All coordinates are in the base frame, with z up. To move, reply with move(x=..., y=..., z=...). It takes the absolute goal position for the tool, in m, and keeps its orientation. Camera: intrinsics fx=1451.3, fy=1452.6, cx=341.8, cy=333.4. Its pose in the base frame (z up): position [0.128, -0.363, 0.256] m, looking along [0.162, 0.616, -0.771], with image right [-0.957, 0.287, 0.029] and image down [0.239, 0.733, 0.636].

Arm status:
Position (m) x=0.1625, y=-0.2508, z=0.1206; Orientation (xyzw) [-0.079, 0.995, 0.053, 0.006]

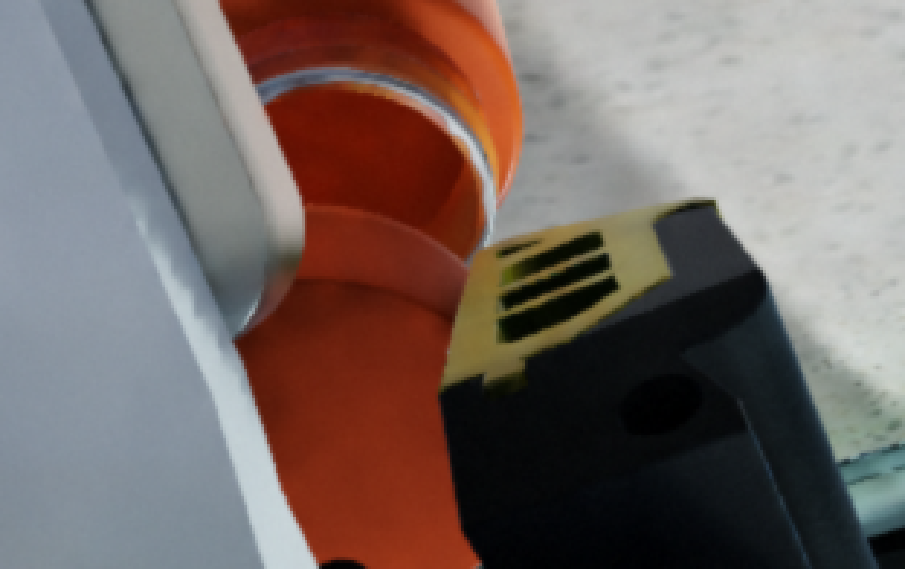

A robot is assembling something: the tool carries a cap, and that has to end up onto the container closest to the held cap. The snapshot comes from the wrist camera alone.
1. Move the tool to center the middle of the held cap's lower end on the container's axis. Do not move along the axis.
move(x=0.1552, y=-0.2655, z=0.1206)
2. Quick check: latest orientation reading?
[-0.079, 0.995, 0.053, 0.006]
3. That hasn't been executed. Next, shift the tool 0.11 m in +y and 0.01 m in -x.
move(x=0.1525, y=-0.1408, z=0.1206)
